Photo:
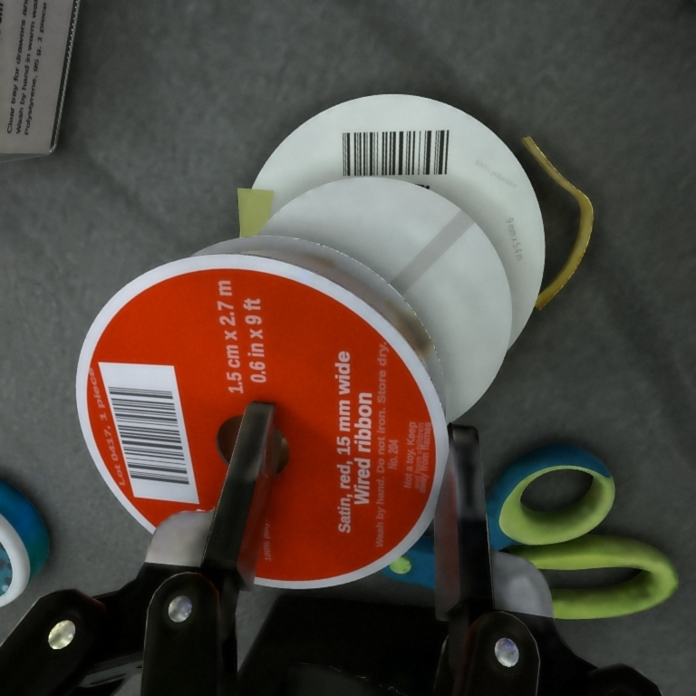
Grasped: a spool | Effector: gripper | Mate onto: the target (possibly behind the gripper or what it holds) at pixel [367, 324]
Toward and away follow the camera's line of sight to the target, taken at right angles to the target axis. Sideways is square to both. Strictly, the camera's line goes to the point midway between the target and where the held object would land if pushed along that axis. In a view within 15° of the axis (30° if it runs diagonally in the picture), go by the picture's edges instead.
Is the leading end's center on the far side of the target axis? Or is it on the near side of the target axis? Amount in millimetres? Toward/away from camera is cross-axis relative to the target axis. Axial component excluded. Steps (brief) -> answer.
Leading end at (281, 400), target at (367, 324)
Gap along the axis ≈ 5.7 mm
Pushed straight on, it lands at (286, 392)
Its miss has a component of 96.7 px to the far side
Scale that way ≈ 2.96 px/mm
Offset = 96.7 / 2.96 = 32.7 mm
Final answer: Far side, 32.7 mm

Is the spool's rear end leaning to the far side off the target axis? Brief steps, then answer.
If it were straight, the spool would be seen about 31° from end-on
It's seen about 35° from end-on
Its rear end leans 35 - 31 = 4° to the far side, so its leading end points to the near side
Final answer: Yes

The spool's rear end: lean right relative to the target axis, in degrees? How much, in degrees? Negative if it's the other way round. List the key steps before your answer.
Leading end at (281, 400)
10 mm back along its center line: (271, 417)
If it were straight, that would be at (272, 415)
The difference has a component of 0.7 px left
At about 3.46 px/mm, that's 0.7 / 3.46 = 0.2 mm
Its rear end leans asin(0.2 / 10) = 1° that way, so its leading end points right
Final answer: -1
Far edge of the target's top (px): (312, 430)
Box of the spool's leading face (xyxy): [134, 236, 445, 525]
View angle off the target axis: 18°
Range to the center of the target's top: 13.3 cm
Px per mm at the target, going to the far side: 3.2
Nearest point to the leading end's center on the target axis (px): (365, 329)
